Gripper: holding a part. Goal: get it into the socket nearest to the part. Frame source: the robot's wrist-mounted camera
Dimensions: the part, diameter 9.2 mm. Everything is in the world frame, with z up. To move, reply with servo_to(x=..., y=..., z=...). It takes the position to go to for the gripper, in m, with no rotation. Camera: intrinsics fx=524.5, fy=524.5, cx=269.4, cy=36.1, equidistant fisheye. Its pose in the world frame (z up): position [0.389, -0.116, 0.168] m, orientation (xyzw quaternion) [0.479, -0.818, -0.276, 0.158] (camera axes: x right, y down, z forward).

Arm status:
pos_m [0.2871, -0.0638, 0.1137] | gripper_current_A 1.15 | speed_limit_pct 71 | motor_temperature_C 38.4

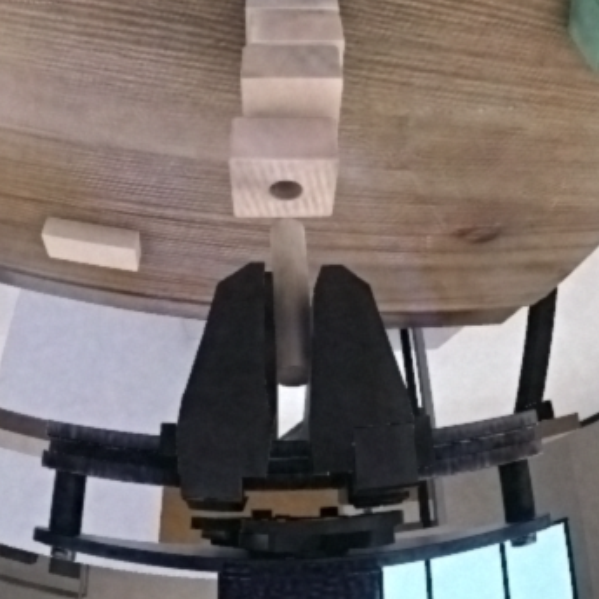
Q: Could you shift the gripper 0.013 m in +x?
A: servo_to(x=0.3001, y=-0.0638, z=0.1137)
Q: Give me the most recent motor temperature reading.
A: 38.4 C
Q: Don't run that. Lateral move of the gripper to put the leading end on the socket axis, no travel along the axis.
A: servo_to(x=0.2873, y=-0.0636, z=0.1137)
